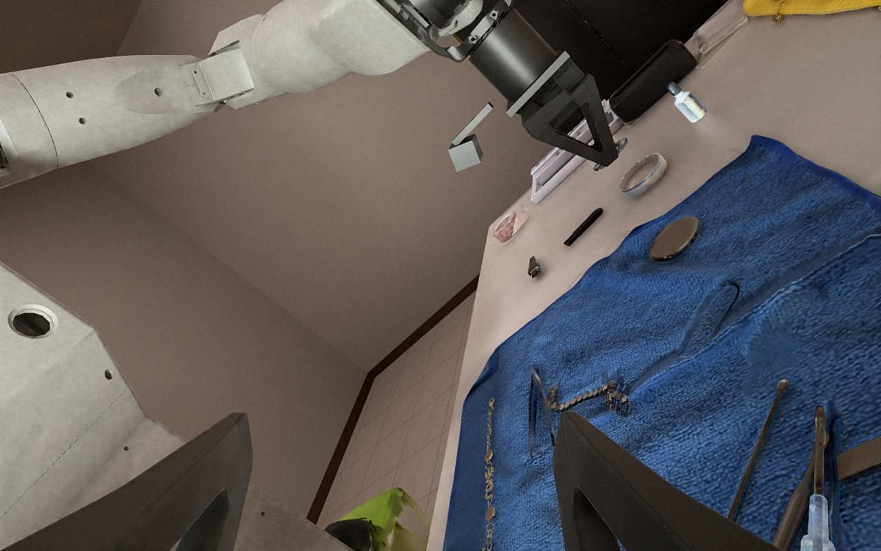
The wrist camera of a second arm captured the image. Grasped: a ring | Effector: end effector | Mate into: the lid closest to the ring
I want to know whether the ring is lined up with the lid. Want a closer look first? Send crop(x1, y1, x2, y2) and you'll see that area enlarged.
crop(590, 130, 710, 250)
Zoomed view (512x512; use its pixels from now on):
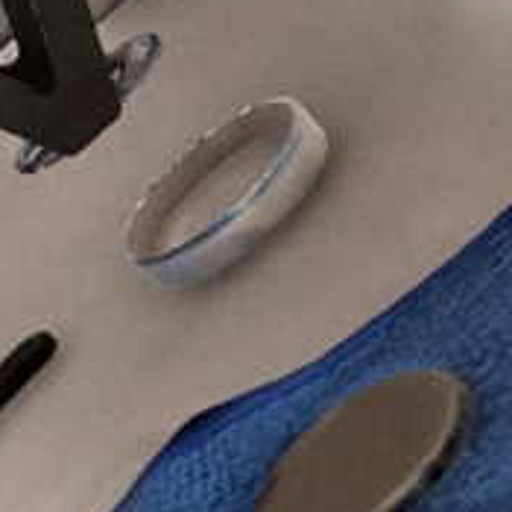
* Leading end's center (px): (91, 109)
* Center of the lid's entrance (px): (208, 180)
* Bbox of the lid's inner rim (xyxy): [126, 101, 293, 256]
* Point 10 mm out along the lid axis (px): (178, 149)
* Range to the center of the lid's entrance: 54.9 cm
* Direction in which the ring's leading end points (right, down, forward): [0.75, 0.64, 0.17]
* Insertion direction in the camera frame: [0.74, 0.63, 0.22]
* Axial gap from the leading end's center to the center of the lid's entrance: 30.1 mm
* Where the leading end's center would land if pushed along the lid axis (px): (183, 202)
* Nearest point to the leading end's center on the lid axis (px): (116, 86)
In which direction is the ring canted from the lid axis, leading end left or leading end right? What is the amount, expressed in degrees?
Right, 1°
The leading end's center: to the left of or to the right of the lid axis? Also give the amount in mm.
Left, 6.9 mm
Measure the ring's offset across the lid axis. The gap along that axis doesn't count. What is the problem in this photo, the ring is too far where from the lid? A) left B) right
A
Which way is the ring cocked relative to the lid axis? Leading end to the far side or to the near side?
Near side
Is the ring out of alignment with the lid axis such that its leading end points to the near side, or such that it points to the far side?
Near side
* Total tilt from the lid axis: 3°
